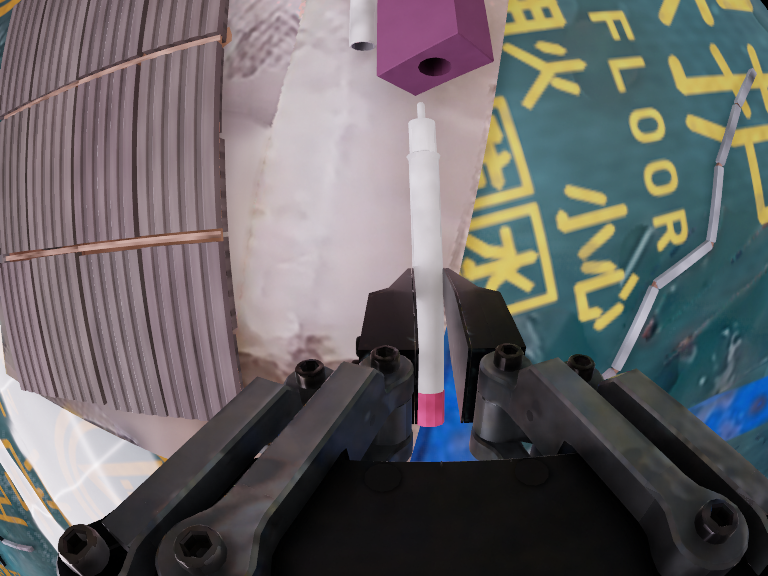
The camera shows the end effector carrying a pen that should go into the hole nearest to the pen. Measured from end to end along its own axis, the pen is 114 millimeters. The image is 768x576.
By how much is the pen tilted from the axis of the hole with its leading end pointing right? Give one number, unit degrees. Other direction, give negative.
-1

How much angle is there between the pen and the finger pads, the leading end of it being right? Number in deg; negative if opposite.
-1

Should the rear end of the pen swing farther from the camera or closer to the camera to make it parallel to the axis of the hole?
closer

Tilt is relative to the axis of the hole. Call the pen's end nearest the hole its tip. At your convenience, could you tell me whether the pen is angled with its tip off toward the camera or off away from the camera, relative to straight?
Toward

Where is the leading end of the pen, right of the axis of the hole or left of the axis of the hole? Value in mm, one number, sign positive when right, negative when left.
-5.9

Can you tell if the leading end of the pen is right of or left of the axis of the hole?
left

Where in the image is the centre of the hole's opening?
(434, 67)

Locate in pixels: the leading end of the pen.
(420, 102)

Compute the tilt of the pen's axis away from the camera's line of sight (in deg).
64°

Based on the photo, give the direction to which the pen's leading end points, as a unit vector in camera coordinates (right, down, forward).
[-0.03, -1.00, -0.01]

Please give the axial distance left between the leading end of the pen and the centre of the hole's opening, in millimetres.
15.3 mm

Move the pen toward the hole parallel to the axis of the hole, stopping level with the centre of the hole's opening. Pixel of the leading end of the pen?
(419, 68)

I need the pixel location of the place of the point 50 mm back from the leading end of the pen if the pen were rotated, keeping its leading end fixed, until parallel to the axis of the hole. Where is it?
(424, 235)
